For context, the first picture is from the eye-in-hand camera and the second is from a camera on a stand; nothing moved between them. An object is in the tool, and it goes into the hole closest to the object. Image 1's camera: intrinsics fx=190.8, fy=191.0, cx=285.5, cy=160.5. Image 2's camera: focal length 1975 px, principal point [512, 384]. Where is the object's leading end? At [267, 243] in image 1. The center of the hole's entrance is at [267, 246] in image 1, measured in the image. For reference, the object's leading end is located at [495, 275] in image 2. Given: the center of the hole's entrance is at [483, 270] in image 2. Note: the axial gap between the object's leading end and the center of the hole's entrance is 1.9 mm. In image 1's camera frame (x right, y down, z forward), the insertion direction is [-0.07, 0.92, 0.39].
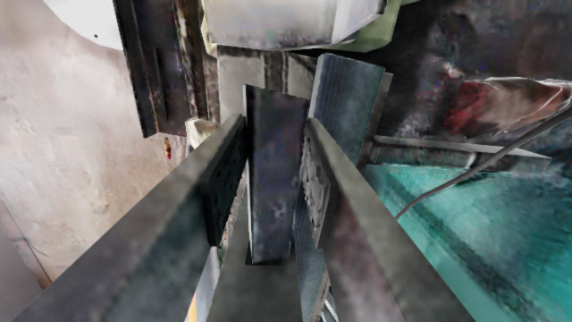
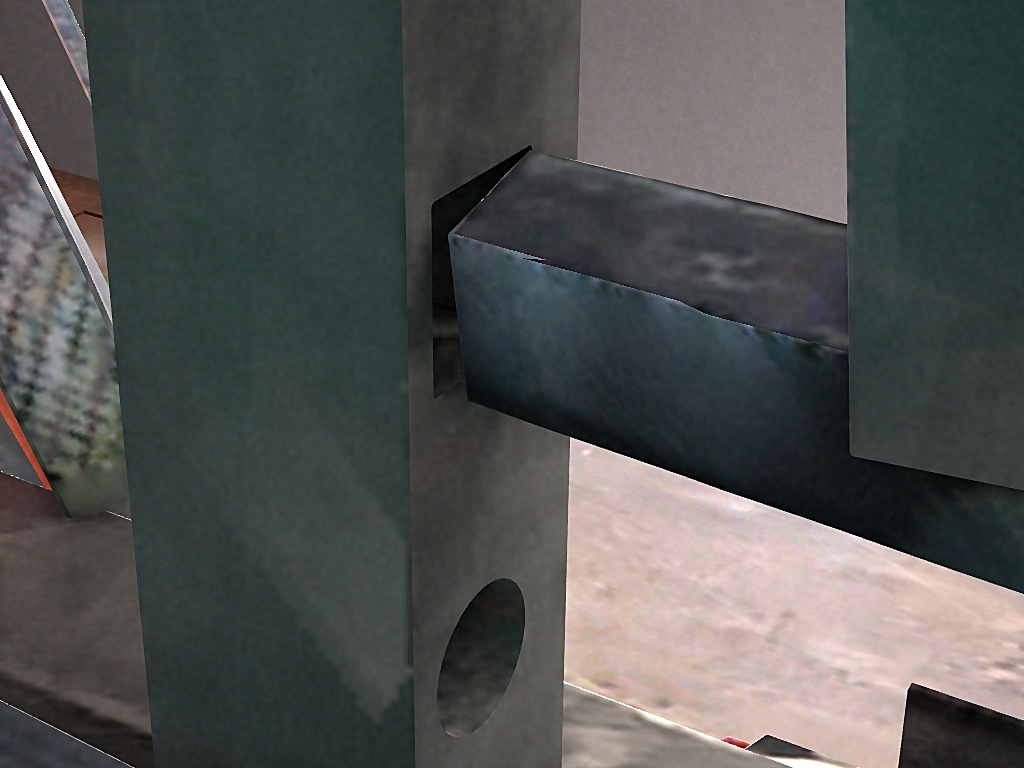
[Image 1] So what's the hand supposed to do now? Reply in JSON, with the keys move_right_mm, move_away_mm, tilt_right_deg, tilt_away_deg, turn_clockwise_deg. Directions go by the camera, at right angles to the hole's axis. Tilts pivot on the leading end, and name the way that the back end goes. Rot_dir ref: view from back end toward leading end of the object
{"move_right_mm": -0.2, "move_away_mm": -0.1, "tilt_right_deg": 0, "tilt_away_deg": -1, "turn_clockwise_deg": 12}
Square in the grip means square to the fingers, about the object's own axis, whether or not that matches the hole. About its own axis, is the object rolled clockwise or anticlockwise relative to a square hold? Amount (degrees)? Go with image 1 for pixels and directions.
anticlockwise, 12 degrees
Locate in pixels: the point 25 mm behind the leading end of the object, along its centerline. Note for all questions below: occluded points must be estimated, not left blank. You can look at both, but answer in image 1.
[268, 211]
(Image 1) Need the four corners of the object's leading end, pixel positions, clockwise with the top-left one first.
[248, 231], [279, 227], [289, 258], [252, 264]
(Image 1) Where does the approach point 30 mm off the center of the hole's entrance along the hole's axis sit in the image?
[268, 207]
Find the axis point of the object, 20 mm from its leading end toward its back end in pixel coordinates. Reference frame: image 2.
[630, 314]
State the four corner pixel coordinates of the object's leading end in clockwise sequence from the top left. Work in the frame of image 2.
[440, 232], [529, 147], [543, 312], [460, 401]
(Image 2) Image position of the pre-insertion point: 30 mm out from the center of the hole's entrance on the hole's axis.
[688, 325]
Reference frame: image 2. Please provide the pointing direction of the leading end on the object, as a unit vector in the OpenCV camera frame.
[-0.85, -0.27, 0.44]
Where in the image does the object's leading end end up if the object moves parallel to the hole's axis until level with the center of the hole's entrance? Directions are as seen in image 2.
[482, 271]
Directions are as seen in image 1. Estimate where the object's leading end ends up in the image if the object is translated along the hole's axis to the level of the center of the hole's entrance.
[267, 245]
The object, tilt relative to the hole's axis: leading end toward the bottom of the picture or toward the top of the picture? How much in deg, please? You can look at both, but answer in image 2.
up, 1 degree
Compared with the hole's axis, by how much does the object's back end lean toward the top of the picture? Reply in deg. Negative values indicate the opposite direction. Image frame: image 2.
-1
